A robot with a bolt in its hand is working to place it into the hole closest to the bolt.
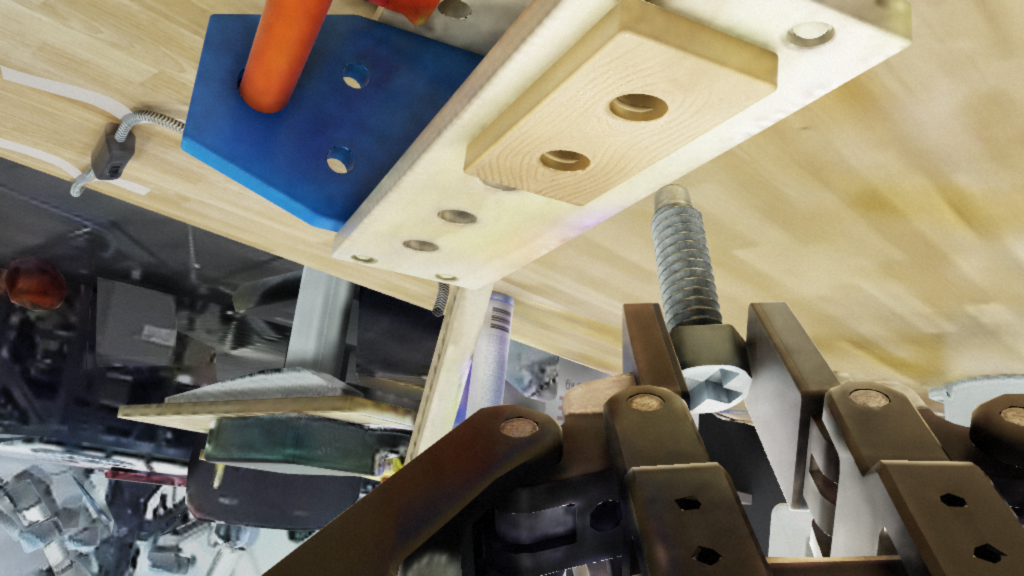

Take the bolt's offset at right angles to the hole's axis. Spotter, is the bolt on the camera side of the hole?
No
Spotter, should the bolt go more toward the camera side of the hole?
Yes
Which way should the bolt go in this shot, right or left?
It should go left.
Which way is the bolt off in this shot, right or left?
It's off to the right.
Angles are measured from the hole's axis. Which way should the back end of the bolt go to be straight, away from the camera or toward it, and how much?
Away from the camera, 20 degrees.
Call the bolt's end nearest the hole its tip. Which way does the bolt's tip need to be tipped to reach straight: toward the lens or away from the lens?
Toward the lens, by 20°.
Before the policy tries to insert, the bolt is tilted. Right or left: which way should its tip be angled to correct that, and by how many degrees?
Right, 9 degrees
